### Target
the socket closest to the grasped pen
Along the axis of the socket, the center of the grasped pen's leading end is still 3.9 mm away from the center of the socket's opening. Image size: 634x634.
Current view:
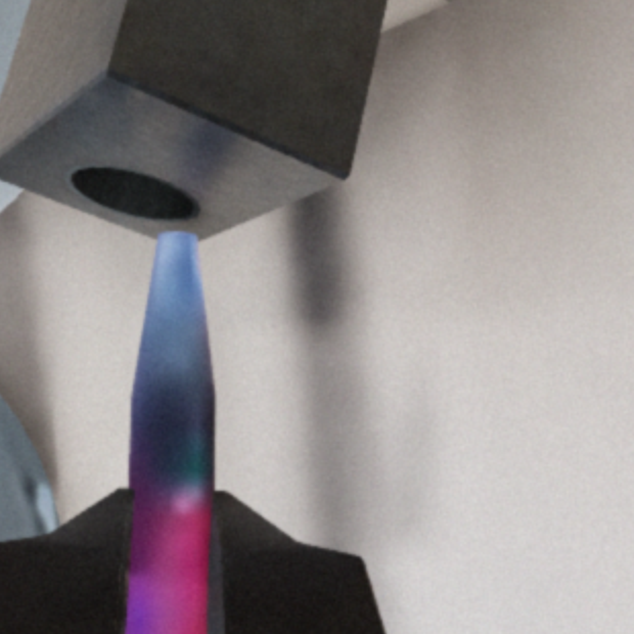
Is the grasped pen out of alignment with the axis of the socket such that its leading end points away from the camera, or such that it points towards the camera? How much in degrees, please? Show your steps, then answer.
If it were straight, the grasped pen would be seen about 72° from end-on
It's seen about 82° from end-on
Its tail end leans 82 - 72 = 10° away from the camera, so its leading end points towards the camera
=> Towards, 10°

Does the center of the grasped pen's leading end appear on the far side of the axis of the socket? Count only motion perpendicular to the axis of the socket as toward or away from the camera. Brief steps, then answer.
Leading end at [177, 234], socket at [132, 194]
Gap along the axis ≈ 3.9 mm
Pushed straight in, it lands at [185, 203]
Its miss has a component of 4.8 px towards the camera
Scale that way ≈ 2.91 px/mm
Offset = 4.8 / 2.91 = 1.6 mm
=> No

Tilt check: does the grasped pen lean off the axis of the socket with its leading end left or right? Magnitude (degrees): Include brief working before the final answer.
Leading end at [177, 234]
30 mm back along its center line: [171, 501]
If it were straight, that would be at [111, 492]
The difference has a component of 61.7 px right
At about 9.2 px/mm, that's 61.7 / 9.2 = 6.7 mm
Its tail end leans asin(6.7 / 30) = 13° that way, so its leading end points left
=> Left, 13°

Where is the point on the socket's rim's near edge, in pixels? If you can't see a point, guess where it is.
[136, 173]

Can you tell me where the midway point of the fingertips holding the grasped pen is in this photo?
[171, 507]

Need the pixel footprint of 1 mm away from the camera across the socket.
2.9

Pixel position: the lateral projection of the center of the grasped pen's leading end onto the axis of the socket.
[124, 225]
